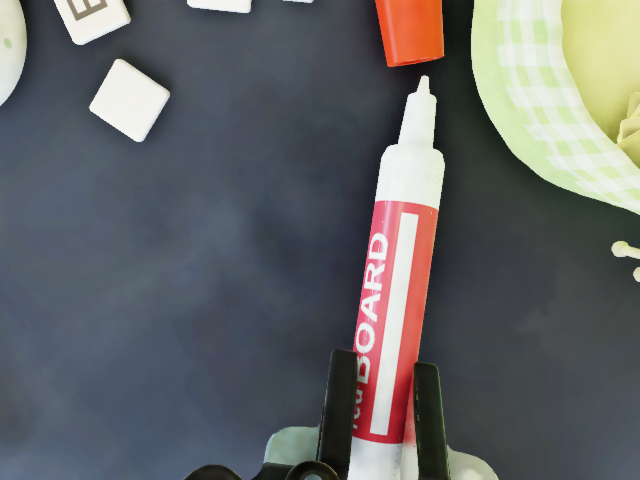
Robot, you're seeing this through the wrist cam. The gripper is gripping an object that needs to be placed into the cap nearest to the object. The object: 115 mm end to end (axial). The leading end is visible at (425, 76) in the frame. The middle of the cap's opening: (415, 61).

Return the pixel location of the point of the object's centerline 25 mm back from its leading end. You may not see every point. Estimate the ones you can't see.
(413, 161)
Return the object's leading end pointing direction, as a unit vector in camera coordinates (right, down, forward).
[0.15, -0.99, 0.07]
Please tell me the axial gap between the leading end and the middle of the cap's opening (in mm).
4.6
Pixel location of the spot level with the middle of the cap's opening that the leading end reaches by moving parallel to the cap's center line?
(423, 60)
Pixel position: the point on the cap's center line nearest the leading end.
(417, 77)
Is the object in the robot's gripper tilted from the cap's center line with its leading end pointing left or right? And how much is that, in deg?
14 deg right
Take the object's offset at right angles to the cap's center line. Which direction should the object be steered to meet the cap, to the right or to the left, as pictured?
It should be steered to the left.
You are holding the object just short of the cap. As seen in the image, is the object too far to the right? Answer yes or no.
Yes
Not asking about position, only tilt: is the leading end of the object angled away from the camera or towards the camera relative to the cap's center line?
away
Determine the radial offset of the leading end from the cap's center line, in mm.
2.2
